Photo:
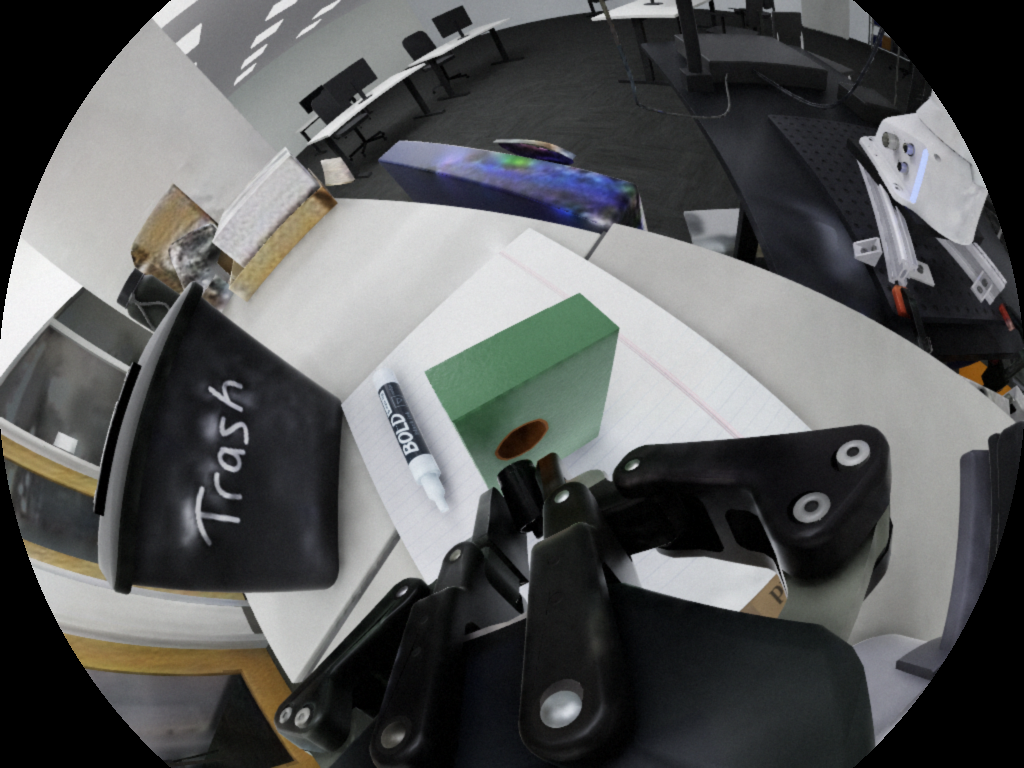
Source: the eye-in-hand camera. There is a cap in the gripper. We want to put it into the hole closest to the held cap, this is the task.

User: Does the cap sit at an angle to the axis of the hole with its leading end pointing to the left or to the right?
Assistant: Right
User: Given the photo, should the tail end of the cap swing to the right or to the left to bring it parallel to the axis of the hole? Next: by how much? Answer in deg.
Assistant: Right, 5 deg
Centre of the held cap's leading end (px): [514, 470]
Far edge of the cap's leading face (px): [518, 475]
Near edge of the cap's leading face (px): [509, 463]
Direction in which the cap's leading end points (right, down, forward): [-0.42, -0.71, 0.56]
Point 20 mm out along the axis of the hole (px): [550, 480]
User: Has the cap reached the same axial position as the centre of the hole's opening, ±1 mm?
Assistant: No
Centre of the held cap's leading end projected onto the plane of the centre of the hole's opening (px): [503, 452]
